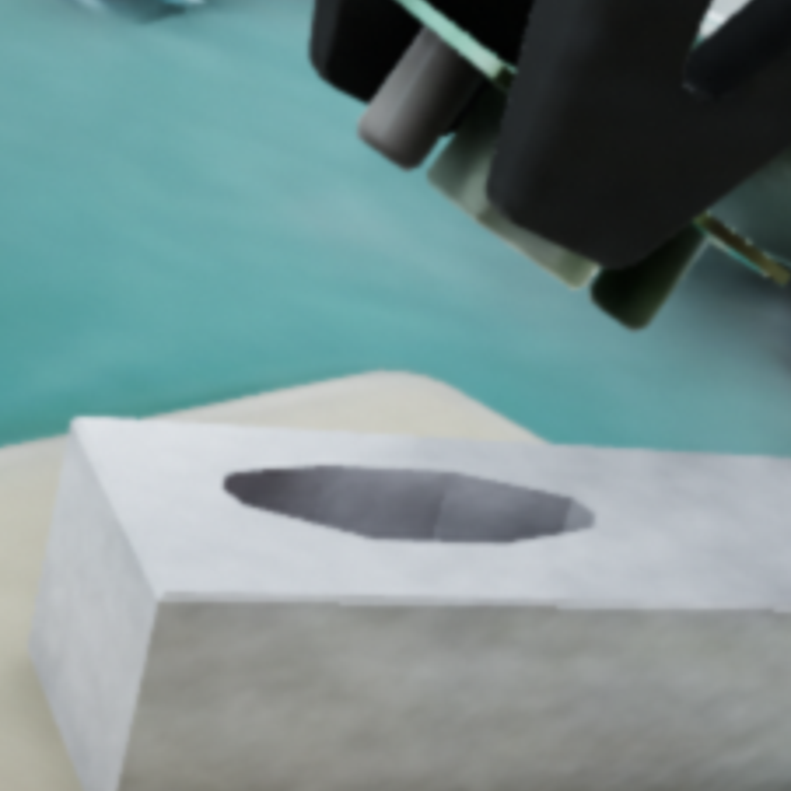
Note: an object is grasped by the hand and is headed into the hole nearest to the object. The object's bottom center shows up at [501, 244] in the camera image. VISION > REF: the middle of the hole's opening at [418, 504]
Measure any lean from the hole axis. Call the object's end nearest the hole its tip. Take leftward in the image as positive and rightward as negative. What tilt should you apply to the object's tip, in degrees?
-19°
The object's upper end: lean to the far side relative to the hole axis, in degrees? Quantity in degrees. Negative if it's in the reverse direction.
20
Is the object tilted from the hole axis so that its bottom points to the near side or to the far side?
near side
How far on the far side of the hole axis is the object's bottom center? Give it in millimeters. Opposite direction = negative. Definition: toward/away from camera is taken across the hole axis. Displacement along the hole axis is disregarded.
5.6
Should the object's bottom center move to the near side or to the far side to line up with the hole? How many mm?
near side, 5.6 mm
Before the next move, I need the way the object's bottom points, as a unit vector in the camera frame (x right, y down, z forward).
[-0.55, 0.83, -0.02]
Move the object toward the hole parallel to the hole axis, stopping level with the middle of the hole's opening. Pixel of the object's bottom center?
[439, 479]
